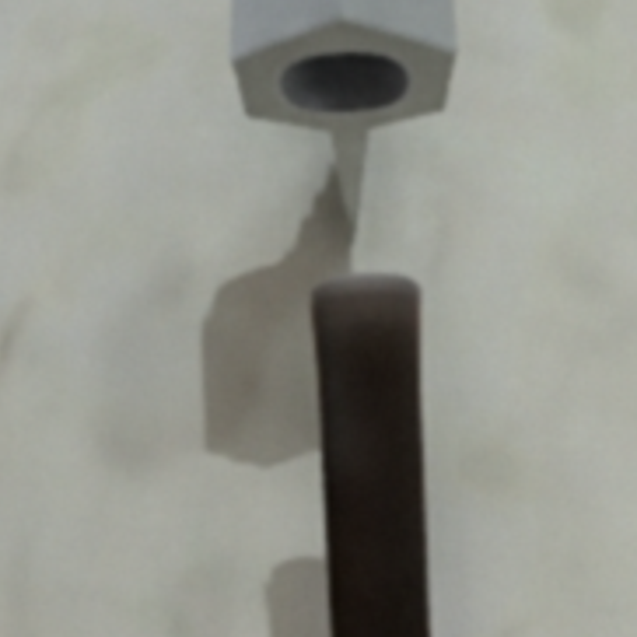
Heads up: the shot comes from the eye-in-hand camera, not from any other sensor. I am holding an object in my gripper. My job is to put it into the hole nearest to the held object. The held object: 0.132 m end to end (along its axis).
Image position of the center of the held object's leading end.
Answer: (364, 282)
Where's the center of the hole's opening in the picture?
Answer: (344, 84)
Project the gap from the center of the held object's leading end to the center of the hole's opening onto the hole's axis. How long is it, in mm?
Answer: 25.2 mm
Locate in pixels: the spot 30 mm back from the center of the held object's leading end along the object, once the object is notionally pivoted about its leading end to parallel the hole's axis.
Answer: (373, 565)
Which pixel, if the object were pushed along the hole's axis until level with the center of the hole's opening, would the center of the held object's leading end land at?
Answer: (359, 83)
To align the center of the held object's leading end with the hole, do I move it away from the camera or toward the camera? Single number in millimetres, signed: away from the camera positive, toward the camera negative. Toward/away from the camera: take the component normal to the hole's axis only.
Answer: 0.1
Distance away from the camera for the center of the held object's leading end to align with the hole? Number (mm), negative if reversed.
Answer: 0.1
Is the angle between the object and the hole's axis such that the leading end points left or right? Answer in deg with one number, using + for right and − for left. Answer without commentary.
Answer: -1
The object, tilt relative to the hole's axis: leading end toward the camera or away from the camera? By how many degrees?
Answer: toward, 1 deg
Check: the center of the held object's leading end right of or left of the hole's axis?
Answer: right
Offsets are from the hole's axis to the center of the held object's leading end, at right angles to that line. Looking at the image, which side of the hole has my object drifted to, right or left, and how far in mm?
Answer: Right, 1.6 mm
